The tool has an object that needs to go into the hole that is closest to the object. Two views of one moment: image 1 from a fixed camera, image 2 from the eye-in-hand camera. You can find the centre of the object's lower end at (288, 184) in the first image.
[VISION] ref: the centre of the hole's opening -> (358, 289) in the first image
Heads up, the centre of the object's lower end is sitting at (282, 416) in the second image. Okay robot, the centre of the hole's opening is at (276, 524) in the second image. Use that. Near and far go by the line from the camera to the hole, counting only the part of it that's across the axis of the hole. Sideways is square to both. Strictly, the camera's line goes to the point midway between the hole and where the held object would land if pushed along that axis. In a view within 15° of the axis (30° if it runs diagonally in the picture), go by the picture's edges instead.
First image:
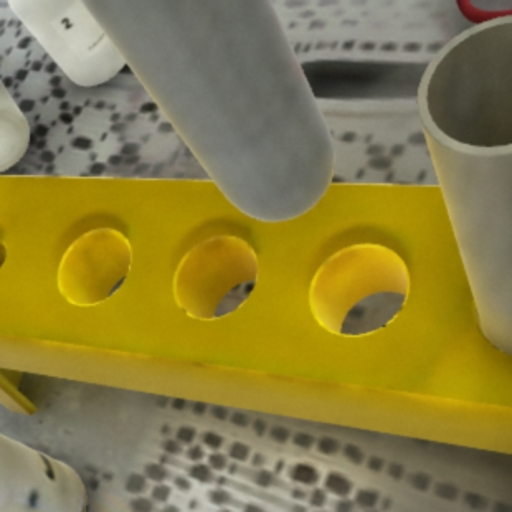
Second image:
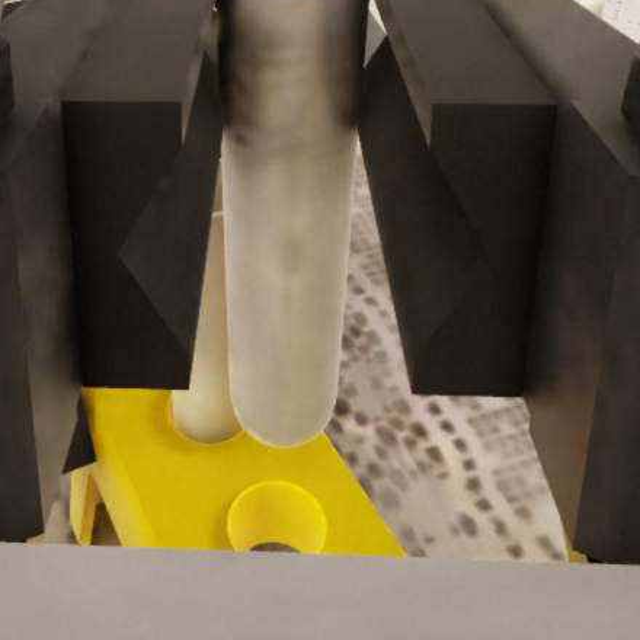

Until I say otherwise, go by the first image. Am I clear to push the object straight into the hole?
No. Shift the object 0.9 mm right and 2.1 mm toward the camera. Then slide it straight in.
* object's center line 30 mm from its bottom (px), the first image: (196, 27)
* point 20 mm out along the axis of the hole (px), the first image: (323, 230)
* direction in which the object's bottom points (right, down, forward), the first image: [0.42, 0.35, 0.84]
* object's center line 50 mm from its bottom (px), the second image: (288, 151)
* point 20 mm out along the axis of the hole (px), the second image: (280, 448)
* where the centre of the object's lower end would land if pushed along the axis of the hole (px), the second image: (277, 537)
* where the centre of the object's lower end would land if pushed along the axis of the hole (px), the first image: (347, 282)
